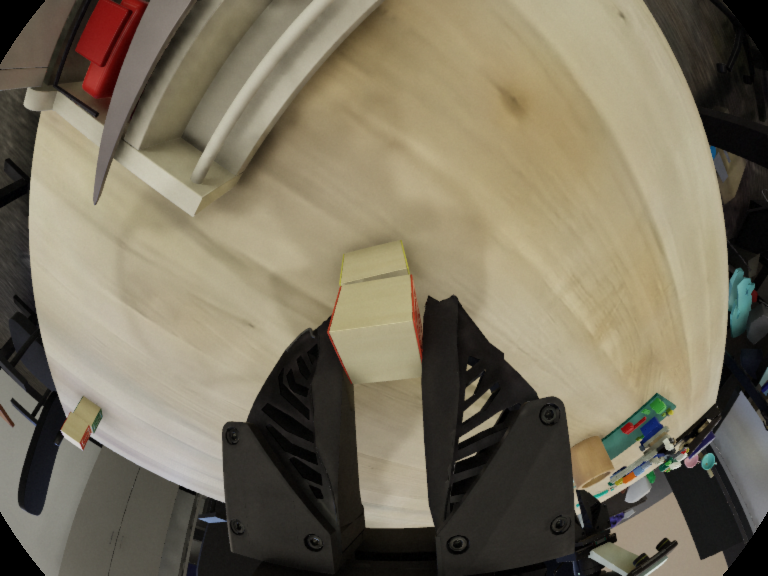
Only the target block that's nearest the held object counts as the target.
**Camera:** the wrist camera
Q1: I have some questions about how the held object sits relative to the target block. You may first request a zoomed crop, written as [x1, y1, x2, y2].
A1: [310, 220, 470, 380]
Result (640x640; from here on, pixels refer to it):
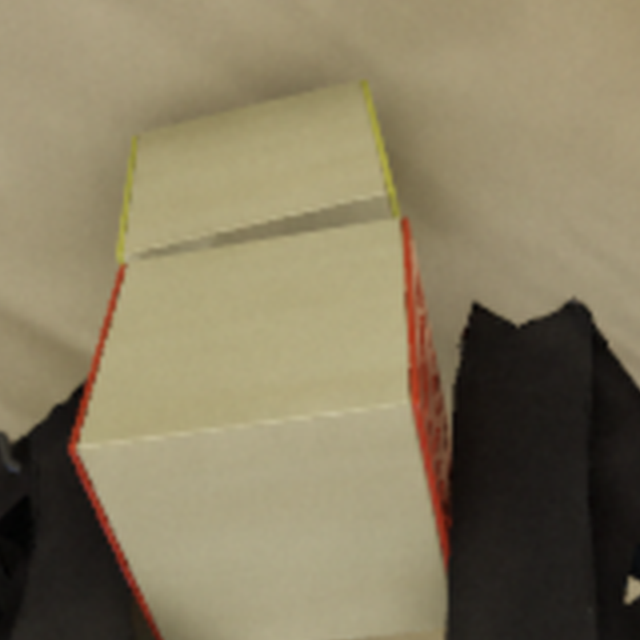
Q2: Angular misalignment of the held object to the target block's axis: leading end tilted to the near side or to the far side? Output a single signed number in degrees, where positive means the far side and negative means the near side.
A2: -0.6
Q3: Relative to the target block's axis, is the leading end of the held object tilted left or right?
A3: right
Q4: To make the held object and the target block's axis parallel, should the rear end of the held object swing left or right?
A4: right
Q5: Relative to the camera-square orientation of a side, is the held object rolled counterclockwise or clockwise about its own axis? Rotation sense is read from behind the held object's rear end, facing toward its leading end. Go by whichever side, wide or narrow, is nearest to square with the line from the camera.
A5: counterclockwise
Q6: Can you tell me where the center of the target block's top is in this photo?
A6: (286, 332)
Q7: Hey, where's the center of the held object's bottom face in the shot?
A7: (292, 350)
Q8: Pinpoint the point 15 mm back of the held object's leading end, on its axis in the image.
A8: (285, 443)
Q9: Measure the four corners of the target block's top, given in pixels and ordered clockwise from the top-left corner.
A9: (114, 256), (395, 189), (442, 401), (191, 456)
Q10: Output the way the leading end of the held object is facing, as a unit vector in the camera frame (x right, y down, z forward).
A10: [0.04, -0.56, 0.83]
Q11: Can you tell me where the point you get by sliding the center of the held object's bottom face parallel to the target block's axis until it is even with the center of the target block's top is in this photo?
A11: (290, 329)
